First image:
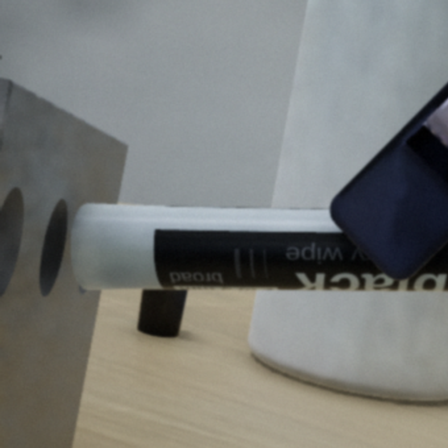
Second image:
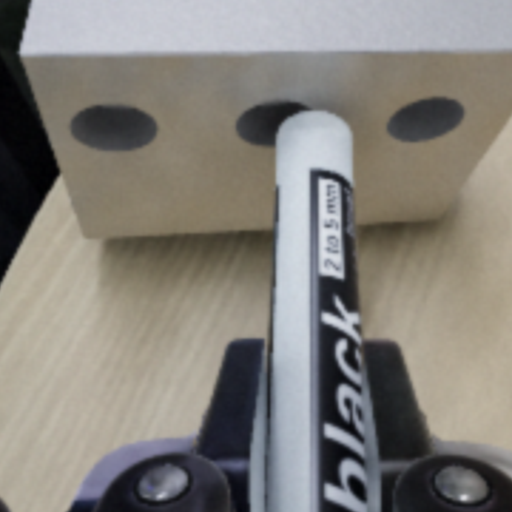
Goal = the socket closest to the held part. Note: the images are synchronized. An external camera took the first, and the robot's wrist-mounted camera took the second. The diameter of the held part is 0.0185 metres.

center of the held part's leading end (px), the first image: (85, 246)
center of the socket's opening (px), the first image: (53, 248)
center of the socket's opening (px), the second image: (276, 124)
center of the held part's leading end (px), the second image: (314, 136)
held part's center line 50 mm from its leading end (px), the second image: (315, 336)
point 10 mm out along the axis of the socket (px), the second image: (280, 159)
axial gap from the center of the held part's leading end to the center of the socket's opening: 4.6 mm
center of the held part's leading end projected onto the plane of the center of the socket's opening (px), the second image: (311, 121)
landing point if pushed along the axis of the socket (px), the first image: (63, 242)
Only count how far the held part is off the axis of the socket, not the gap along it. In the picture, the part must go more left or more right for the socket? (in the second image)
More left
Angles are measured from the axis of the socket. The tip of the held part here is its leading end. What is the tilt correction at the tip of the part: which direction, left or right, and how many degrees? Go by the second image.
Left, 7°
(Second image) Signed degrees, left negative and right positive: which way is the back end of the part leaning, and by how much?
-7°
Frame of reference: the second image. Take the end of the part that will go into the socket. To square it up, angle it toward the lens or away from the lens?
Toward the lens
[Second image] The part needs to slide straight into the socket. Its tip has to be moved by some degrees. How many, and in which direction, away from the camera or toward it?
12 degrees, toward the camera.
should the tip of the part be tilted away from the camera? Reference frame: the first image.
no
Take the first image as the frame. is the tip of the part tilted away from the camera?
yes
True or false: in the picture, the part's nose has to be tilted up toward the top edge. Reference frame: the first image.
True
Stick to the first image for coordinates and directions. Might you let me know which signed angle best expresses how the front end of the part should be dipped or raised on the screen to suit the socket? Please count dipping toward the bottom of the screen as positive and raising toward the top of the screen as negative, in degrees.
-10°
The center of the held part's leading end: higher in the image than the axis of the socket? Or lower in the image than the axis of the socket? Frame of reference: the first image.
higher
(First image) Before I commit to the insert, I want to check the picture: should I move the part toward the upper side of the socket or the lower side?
Move it toward the lower side in the picture.
